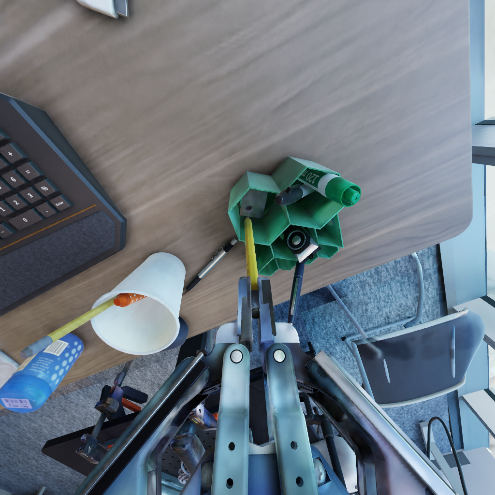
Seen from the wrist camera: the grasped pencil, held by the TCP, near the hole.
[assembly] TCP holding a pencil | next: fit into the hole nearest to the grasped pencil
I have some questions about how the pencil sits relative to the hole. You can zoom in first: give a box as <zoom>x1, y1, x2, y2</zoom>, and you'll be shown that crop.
<zoom>190, 160, 290, 260</zoom>
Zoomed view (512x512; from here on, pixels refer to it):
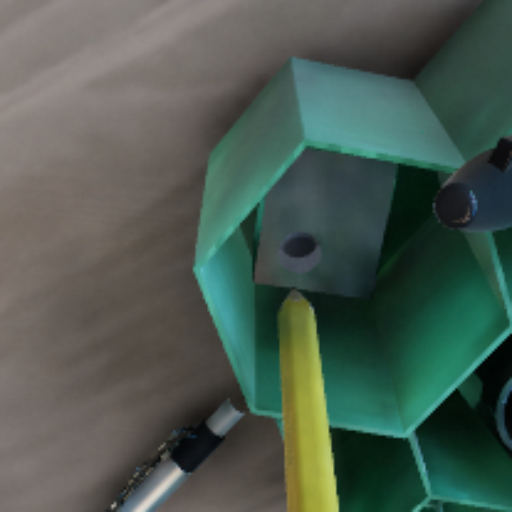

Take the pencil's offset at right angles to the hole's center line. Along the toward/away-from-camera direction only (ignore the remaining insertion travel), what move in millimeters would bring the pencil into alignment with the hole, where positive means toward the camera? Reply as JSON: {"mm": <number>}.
{"mm": 3.6}

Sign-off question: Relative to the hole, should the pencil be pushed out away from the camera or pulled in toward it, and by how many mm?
In toward the camera, 3.6 mm

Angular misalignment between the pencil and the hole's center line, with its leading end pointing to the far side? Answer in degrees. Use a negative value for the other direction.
-1

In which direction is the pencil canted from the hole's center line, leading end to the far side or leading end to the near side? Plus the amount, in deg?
1° to the near side

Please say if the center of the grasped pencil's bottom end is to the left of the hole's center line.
yes

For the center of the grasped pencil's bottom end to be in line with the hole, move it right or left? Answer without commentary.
right

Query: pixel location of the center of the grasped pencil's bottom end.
[293, 287]

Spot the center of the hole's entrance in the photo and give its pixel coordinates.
[299, 252]

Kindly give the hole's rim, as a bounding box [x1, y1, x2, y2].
[278, 231, 321, 273]

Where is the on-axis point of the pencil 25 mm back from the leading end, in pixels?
[297, 331]

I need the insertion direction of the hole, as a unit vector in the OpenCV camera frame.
[-0.03, -0.45, 0.89]

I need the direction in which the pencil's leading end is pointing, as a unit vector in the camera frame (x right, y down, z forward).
[-0.03, -0.46, 0.89]

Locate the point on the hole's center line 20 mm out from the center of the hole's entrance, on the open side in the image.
[302, 281]

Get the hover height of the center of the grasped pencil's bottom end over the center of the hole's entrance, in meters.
0.0129

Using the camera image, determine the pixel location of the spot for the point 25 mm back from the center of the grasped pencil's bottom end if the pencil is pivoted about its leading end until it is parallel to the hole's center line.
[297, 329]

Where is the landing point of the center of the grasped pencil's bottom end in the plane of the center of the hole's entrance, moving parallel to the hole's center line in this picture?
[292, 268]
